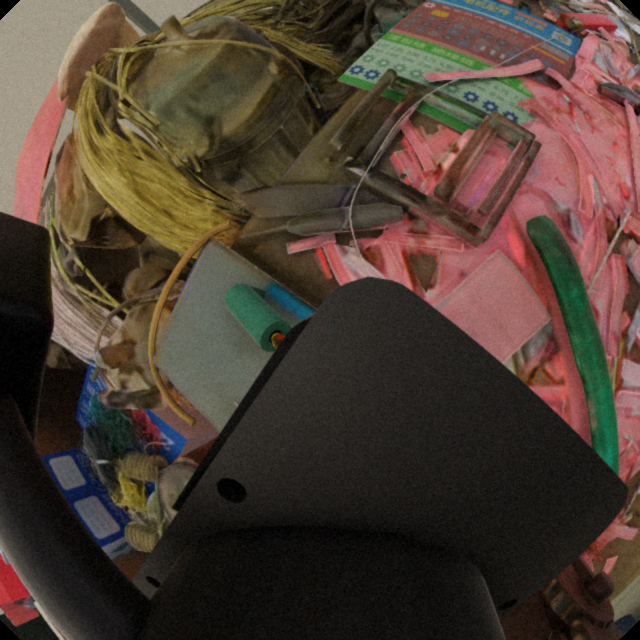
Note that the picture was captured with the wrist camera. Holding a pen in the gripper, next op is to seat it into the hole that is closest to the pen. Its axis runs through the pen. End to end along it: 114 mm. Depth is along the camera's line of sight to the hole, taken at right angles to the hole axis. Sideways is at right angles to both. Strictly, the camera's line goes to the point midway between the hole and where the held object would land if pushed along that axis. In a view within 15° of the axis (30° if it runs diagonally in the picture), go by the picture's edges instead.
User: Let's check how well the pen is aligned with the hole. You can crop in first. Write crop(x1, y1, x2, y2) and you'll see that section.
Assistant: crop(240, 280, 340, 380)
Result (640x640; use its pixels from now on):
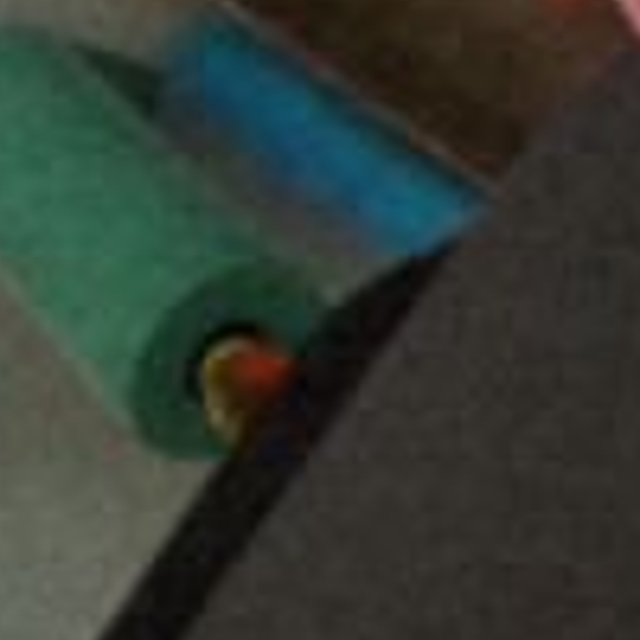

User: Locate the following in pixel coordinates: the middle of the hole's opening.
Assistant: (230, 362)

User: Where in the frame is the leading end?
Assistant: (226, 364)

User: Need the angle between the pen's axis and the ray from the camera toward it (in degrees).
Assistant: 49

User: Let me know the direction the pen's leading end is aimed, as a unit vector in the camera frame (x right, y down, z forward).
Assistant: [-0.61, -0.51, 0.60]

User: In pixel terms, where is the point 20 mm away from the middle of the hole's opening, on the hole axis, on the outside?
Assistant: (348, 483)

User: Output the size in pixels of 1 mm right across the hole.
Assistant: 10.5

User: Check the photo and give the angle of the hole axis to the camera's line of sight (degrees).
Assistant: 48

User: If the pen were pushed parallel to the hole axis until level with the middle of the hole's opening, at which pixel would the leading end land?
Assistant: (204, 341)

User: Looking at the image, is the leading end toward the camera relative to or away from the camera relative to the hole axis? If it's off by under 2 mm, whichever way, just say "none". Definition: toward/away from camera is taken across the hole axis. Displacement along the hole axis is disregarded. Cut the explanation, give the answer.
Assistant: Toward

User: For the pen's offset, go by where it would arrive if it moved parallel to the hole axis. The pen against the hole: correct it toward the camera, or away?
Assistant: away

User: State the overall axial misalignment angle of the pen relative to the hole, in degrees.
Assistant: 1
